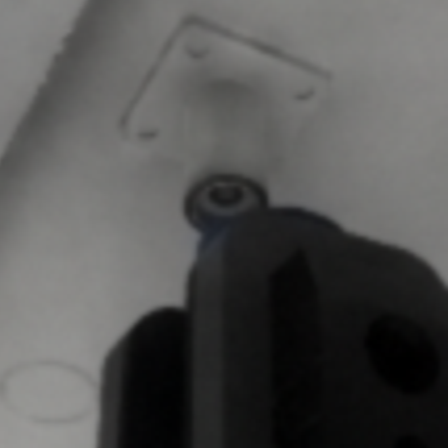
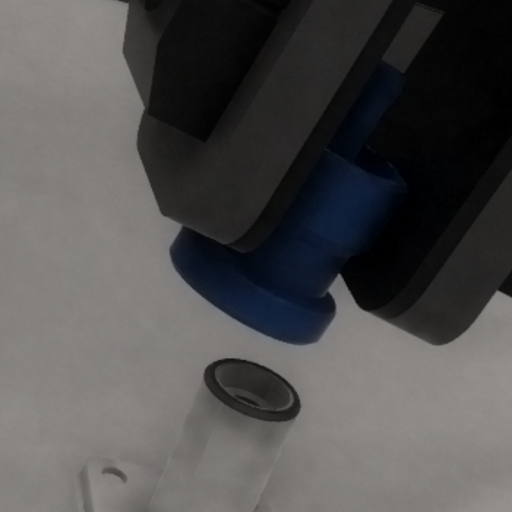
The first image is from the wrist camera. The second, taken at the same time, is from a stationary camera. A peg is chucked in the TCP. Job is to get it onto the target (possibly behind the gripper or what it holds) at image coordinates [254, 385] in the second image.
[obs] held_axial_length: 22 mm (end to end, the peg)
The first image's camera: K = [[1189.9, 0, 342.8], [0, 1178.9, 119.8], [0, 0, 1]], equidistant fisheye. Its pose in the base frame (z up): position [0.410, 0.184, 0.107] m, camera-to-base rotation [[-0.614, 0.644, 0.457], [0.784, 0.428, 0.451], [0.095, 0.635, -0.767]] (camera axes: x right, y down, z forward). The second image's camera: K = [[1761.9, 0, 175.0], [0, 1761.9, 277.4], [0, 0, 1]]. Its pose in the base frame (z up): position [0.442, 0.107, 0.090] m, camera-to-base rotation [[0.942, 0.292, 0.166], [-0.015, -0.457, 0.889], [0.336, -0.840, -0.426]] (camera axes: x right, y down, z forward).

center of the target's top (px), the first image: (226, 209)
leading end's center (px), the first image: (272, 245)
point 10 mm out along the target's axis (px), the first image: (229, 285)
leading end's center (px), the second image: (242, 297)
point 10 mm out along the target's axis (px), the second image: (299, 282)
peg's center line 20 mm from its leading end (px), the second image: (374, 89)
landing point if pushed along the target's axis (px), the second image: (216, 356)
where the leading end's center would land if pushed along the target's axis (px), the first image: (269, 202)
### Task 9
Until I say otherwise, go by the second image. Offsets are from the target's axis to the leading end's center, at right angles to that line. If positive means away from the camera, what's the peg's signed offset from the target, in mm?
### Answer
+2 mm
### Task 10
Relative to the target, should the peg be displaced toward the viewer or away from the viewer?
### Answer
Toward the viewer
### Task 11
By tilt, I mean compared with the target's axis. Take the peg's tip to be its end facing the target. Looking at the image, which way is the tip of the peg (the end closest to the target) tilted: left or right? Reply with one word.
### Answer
left
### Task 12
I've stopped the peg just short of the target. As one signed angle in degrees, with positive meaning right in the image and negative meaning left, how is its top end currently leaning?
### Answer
9°
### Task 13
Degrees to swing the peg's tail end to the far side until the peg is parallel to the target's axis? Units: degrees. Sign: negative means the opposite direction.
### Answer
-9
